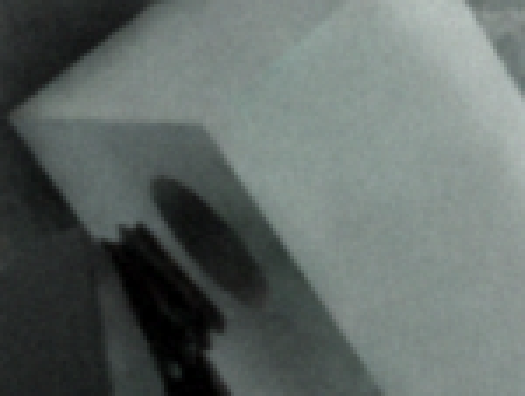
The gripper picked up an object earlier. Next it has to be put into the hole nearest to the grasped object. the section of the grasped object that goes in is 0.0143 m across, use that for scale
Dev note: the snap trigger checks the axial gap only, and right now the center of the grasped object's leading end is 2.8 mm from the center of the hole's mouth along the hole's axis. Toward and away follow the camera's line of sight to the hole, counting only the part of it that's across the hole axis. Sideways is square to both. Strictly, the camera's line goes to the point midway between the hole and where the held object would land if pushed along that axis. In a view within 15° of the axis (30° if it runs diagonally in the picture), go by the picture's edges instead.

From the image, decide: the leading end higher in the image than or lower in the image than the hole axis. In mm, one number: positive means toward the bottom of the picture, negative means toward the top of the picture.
0.4
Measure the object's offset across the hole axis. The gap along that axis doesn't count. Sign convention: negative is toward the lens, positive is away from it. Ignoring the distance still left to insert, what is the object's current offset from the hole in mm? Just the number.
2.3
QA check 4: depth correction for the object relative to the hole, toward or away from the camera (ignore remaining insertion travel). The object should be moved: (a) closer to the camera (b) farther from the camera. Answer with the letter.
a
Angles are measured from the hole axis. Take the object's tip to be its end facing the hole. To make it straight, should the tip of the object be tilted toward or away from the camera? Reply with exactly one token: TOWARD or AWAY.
AWAY
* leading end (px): (184, 270)
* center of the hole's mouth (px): (208, 242)
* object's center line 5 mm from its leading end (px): (144, 305)
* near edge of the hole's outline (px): (228, 224)
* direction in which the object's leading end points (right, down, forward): [0.75, -0.66, 0.04]
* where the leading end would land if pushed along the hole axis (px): (206, 250)
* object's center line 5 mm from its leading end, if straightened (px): (145, 304)
